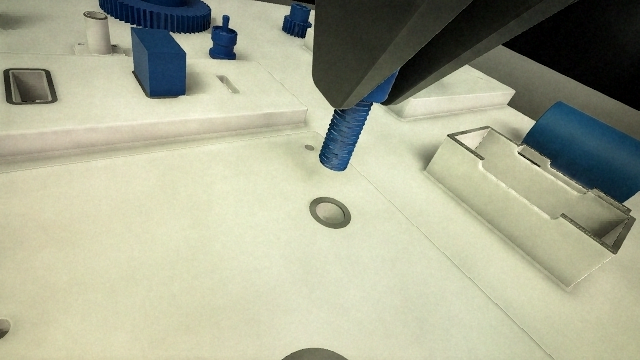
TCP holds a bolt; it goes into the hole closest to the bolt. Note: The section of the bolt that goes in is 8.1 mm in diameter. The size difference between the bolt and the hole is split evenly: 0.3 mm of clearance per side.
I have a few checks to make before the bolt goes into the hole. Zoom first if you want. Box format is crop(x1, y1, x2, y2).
crop(220, 60, 410, 250)
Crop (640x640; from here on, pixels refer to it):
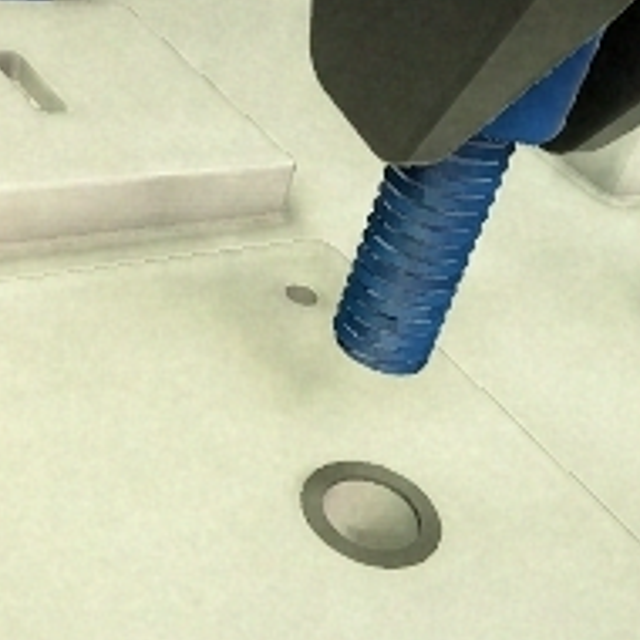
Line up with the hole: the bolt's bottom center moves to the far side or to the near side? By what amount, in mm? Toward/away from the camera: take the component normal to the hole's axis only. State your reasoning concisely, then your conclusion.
Bottom at (379, 343), hole at (372, 511)
Gap along the axis ≈ 15.4 mm
Pushed straight in, it lands at (326, 482)
Its miss has a component of 9.8 px to the far side
Scale that way ≈ 7.65 px/mm
Offset = 9.8 / 7.65 = 1.3 mm
Final answer: 1.3 mm to the near side
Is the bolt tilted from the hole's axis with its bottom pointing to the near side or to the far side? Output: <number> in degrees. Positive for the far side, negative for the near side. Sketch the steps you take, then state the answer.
If it were straight, the bolt would be seen about 57° from end-on
It's seen about 59° from end-on
Its upper end leans 59 - 57 = 2° to the far side, so its bottom points to the near side
Final answer: -2
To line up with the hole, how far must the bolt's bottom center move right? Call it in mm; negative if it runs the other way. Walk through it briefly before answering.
Bottom at (379, 343), hole at (372, 511)
Gap along the axis ≈ 15.4 mm
Pushed straight in, it lands at (326, 482)
Its miss has a component of 53.8 px left
Scale that way ≈ 11.55 px/mm
Offset = 53.8 / 11.55 = 4.7 mm
Final answer: 4.7
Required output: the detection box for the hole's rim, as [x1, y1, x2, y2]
[322, 475, 420, 550]
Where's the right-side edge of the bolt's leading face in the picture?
(428, 362)
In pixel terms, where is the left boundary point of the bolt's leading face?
(331, 324)
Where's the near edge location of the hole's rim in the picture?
(359, 545)
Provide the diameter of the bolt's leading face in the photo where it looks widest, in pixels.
103
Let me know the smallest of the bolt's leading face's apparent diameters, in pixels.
53
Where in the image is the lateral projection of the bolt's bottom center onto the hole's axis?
(431, 374)
